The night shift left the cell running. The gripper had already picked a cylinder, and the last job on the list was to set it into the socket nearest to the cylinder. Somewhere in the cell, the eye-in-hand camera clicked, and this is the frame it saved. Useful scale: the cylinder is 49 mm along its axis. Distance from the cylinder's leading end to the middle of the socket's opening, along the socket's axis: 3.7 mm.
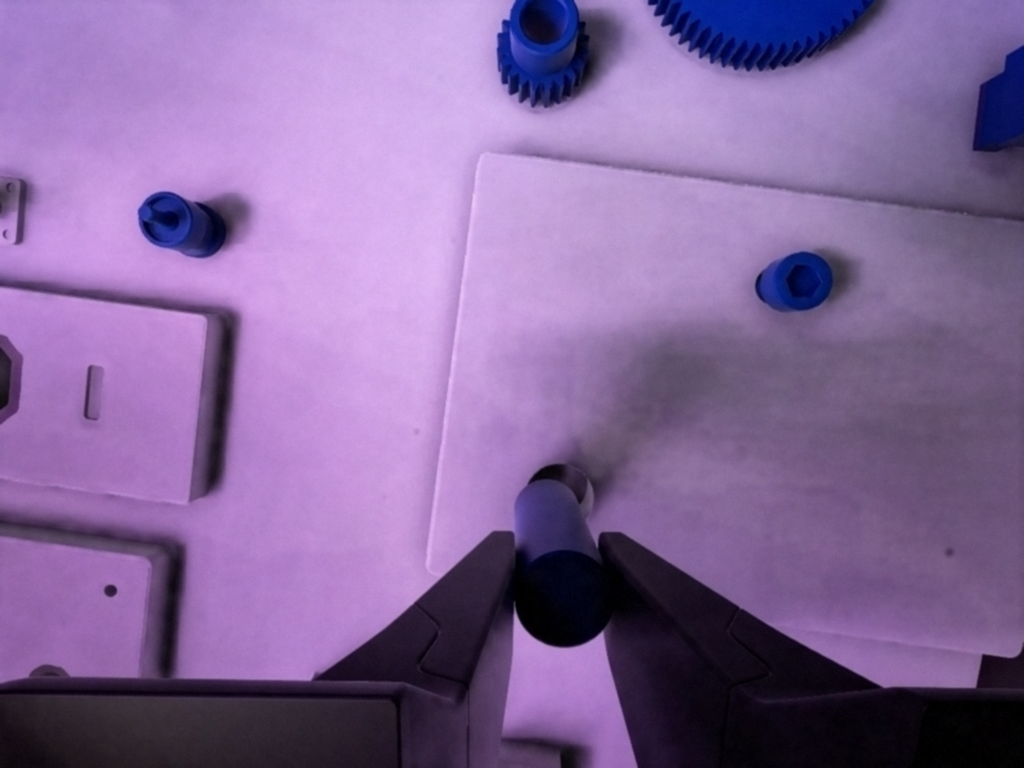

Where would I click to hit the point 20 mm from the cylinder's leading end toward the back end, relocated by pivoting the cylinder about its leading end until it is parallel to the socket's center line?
(549, 538)
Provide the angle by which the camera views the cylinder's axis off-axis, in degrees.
16°
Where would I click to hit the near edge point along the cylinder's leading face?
(540, 479)
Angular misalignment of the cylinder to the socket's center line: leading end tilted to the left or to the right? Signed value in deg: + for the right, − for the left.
-1
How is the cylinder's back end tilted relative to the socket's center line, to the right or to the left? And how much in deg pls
right, 1°
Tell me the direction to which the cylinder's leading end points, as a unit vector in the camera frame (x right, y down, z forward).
[0.00, -0.06, 1.00]
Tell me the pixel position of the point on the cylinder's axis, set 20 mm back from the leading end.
(551, 537)
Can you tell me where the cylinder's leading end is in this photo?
(546, 510)
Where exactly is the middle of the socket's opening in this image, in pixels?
(559, 497)
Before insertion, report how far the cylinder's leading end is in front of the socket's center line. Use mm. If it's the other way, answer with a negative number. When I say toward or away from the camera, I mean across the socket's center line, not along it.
-1.7
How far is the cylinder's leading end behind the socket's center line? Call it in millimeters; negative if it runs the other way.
1.7
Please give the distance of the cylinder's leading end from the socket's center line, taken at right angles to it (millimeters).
4.1 mm
